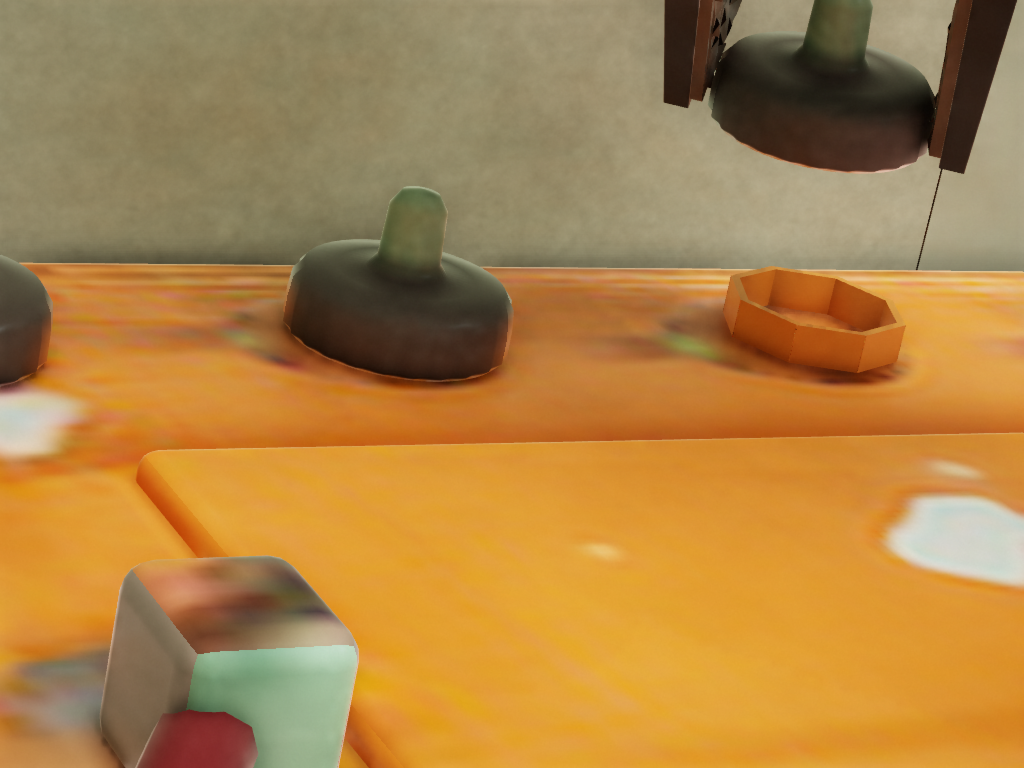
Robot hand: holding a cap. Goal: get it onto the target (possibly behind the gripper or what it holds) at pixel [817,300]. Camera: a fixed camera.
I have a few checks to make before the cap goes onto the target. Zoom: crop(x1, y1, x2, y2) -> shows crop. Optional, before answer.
crop(394, 0, 1024, 630)
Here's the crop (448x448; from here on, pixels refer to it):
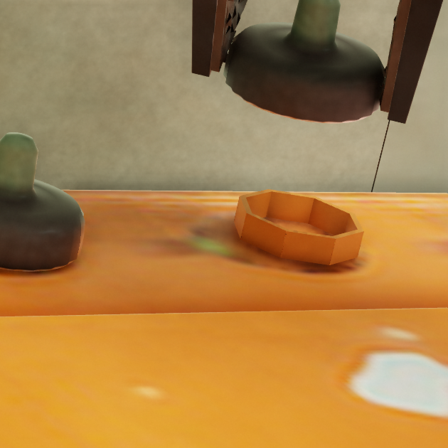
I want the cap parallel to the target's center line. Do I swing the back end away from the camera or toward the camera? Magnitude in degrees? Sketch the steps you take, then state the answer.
If it were straight, the cap would be seen about 75° from end-on
It's seen about 69° from end-on
Its back end leans 75 - 69 = 6° toward the camera, so its leading end points away from the camera
So: 6° away
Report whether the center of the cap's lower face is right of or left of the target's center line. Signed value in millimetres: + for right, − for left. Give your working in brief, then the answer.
Leading end at x=300, y=92, target at x=301, y=213
Gap along the axis ≈ 32.4 mm
Pushed straight on, it lands at x=269, y=225
Its miss has a component of 28.0 px left
Scale that way ≈ 4.3 px/mm
Offset = 28.0 / 4.3 = 6.5 mm
So: -6.5
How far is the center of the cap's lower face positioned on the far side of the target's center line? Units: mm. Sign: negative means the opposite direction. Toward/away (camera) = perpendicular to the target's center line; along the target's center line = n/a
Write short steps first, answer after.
Leading end at x=300, y=92, target at x=301, y=213
Gap along the axis ≈ 32.4 mm
Pushed straight on, it lands at x=269, y=225
Its miss has a component of 18.6 px toward the camera
Scale that way ≈ 1.36 px/mm
Offset = 18.6 / 1.36 = 13.7 mm
So: -13.7
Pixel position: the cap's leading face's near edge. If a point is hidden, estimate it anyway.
x=293, y=120
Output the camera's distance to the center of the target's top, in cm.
53.6 cm
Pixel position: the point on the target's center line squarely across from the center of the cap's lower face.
x=332, y=83
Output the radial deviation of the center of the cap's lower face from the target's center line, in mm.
15.1
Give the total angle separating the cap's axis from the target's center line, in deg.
6
